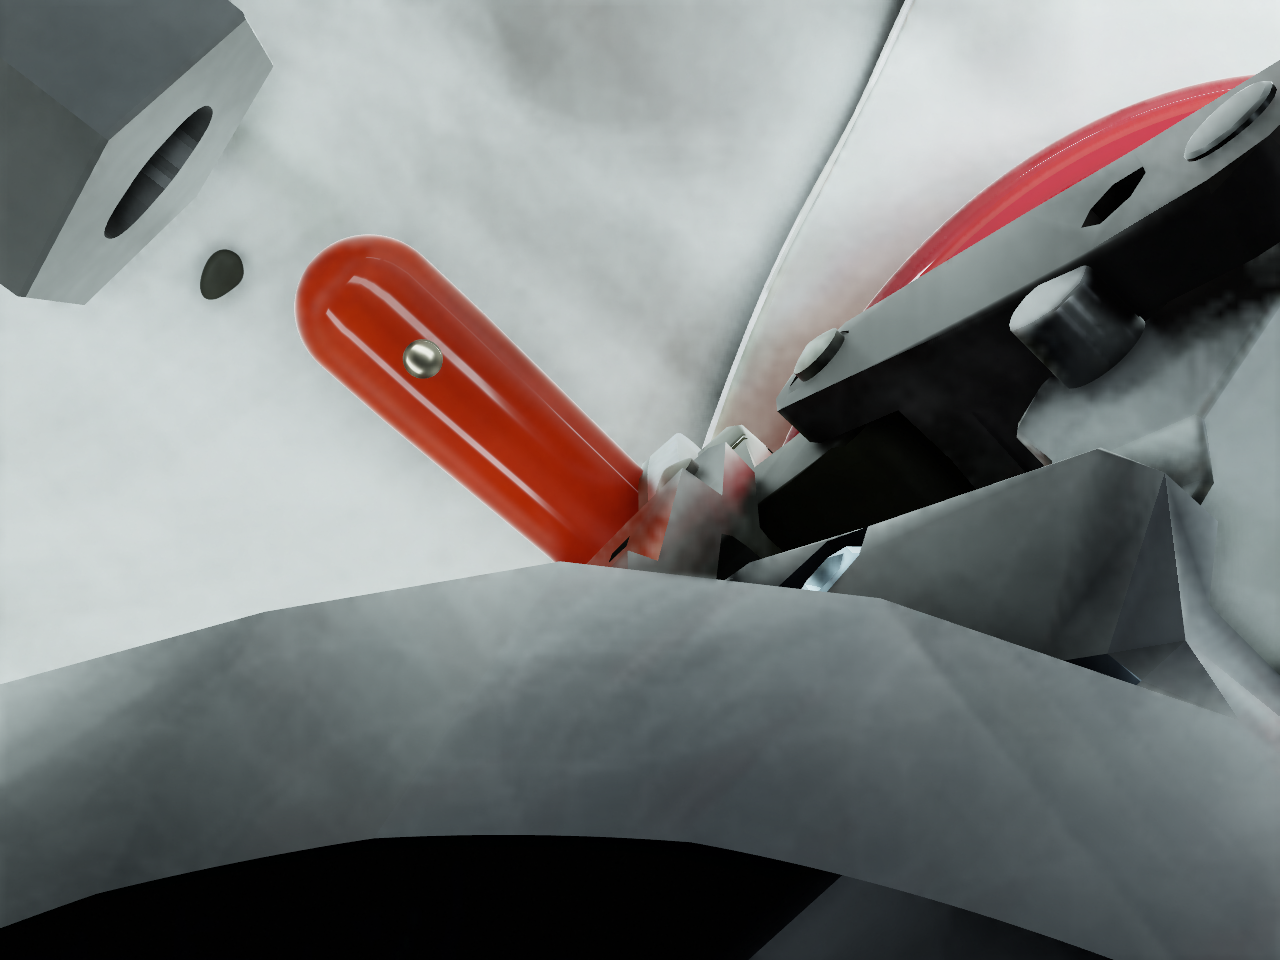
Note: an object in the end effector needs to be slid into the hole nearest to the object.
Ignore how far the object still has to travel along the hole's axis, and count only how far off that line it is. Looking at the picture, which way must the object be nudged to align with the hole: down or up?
Down
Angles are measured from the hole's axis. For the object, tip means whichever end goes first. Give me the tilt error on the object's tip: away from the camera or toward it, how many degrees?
Toward the camera, 6°
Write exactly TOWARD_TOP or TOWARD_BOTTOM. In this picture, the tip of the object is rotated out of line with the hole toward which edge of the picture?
TOWARD_TOP
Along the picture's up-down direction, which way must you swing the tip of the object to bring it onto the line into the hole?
Downward
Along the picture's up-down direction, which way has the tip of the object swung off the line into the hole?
Upward
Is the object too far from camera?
Yes
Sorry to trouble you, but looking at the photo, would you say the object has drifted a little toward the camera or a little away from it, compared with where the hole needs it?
away
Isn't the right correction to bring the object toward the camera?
Yes
